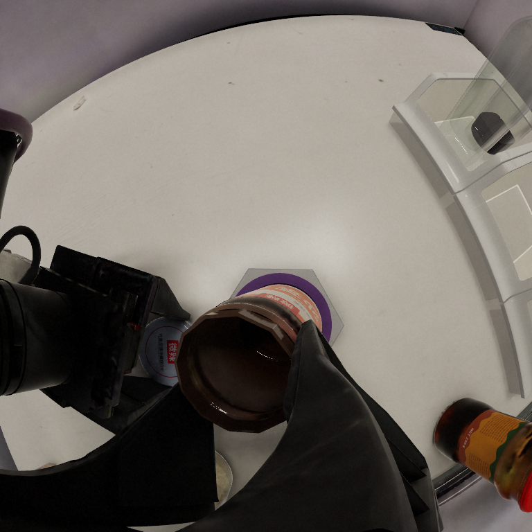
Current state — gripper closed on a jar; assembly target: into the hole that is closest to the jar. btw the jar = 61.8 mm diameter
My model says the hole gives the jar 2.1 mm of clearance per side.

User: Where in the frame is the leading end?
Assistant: [280, 325]
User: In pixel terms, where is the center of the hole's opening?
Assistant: [279, 325]
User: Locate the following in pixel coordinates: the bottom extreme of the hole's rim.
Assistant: [279, 367]
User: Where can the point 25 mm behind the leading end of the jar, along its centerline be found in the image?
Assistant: [272, 334]
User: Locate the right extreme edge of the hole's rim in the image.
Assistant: [321, 324]
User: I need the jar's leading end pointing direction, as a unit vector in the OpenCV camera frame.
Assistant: [0.25, -0.01, 0.97]
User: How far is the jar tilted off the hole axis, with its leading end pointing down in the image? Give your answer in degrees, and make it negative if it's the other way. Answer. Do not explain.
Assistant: -12
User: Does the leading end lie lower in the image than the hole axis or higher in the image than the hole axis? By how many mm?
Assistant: 0.2 mm higher
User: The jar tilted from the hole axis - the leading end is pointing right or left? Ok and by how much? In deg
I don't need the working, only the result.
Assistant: 12 degrees right
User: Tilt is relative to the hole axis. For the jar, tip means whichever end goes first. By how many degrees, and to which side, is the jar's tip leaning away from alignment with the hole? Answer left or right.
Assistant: 12 degrees, right
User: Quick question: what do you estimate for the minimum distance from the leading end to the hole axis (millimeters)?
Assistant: 0.8
